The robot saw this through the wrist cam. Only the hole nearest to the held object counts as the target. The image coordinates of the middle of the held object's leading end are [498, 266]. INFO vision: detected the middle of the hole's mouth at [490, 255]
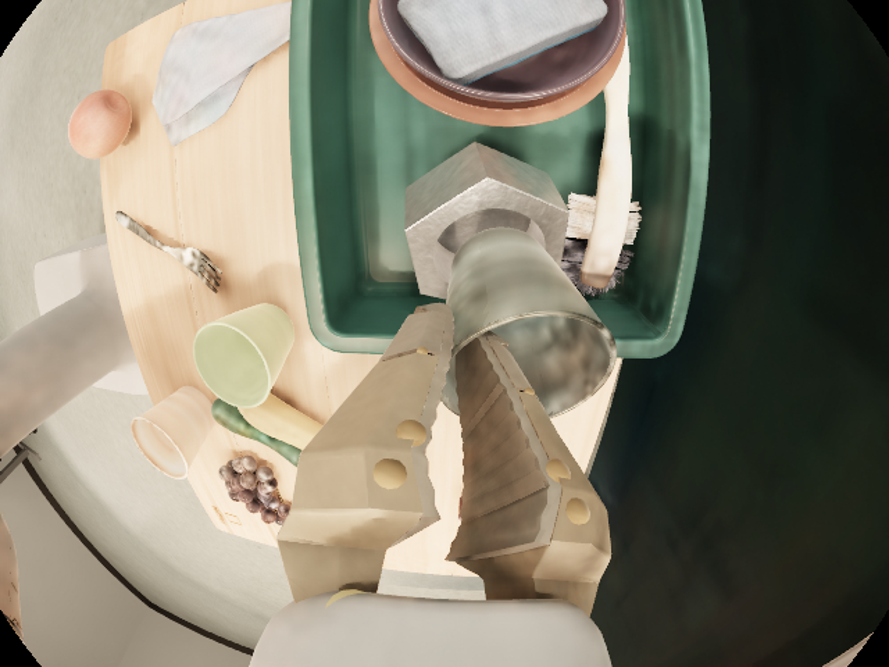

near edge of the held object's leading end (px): [488, 227]
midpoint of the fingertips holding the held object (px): [446, 336]
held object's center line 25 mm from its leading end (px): [506, 294]
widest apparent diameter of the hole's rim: 113 px
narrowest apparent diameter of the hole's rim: 83 px
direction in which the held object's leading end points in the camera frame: [-0.06, -0.72, 0.69]
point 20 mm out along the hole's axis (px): [496, 280]
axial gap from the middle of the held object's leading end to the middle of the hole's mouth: 5 mm
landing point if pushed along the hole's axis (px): [497, 260]
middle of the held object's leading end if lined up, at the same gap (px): [491, 261]
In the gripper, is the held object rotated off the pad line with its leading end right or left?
left
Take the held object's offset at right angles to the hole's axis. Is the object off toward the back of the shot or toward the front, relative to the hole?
Toward the back
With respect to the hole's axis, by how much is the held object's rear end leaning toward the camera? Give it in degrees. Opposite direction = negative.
8
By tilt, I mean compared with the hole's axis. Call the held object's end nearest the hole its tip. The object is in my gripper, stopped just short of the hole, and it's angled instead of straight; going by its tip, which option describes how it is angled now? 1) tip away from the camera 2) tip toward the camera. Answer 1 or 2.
1
